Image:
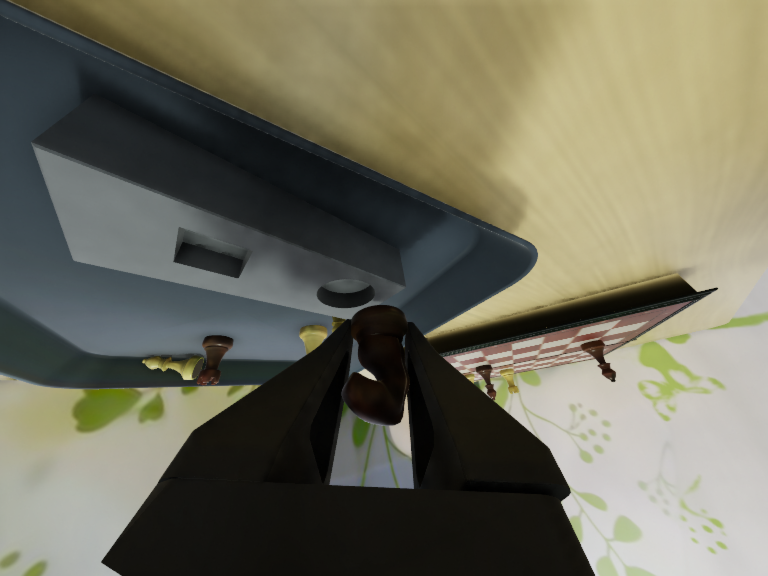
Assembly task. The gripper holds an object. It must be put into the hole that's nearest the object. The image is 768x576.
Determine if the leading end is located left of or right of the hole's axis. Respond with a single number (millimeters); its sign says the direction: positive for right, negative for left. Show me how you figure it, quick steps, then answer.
Leading end at (378, 320), hole at (346, 295)
Gap along the axis ≈ 16.2 mm
Pushed straight in, it lands at (375, 292)
Its miss has a component of 29.3 px right
Scale that way ≈ 1.84 px/mm
Offset = 29.3 / 1.84 = 15.9 mm
Answer: +15.9
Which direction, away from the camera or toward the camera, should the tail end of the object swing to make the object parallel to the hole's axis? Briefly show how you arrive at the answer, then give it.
If it were straight, the object would be seen about 67° from end-on
It's seen about 59° from end-on
Its tail end leans 67 - 59 = 8° toward the camera, so its leading end points away from the camera
Answer: away
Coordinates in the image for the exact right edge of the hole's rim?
(375, 293)
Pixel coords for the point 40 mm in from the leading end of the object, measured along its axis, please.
(386, 405)
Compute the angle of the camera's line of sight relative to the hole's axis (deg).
60°
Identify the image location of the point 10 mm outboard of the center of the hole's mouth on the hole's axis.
(346, 311)
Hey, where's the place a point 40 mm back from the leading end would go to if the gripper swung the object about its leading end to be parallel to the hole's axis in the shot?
(387, 407)
